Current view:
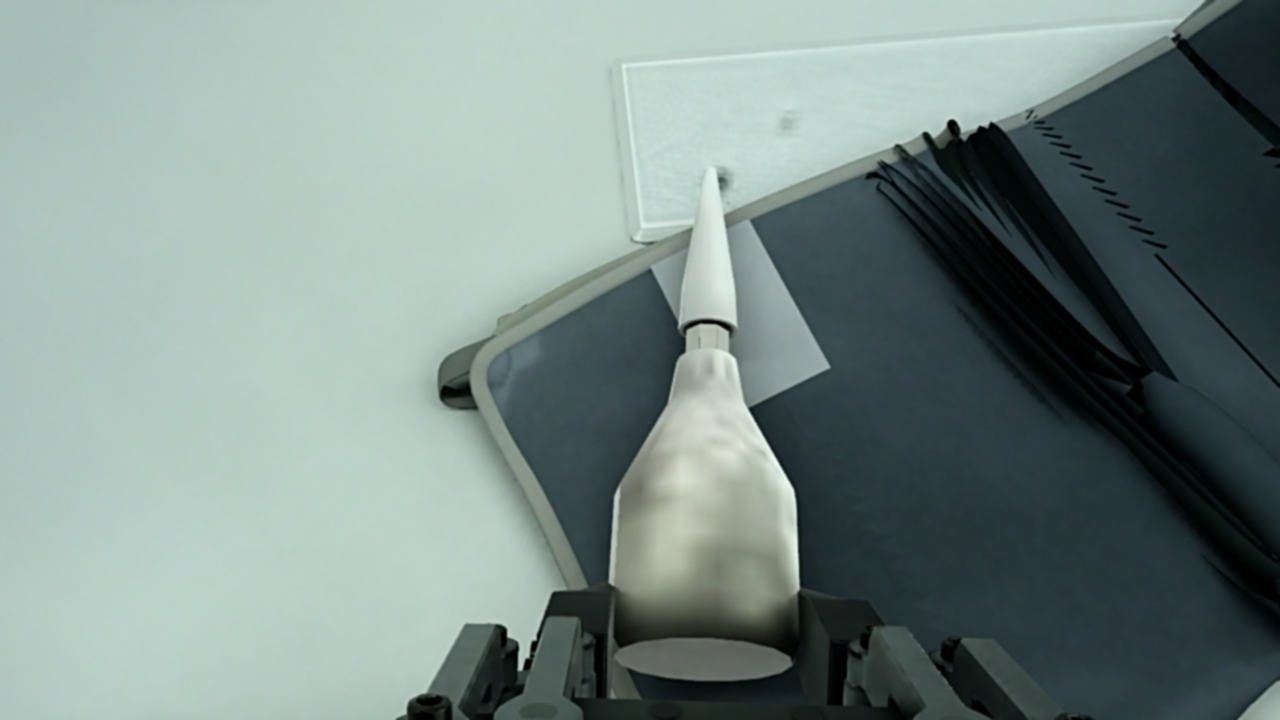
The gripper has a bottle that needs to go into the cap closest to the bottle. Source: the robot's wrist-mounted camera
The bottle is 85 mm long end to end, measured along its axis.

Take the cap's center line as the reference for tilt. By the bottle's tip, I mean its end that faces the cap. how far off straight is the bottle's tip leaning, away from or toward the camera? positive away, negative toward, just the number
+7.7°
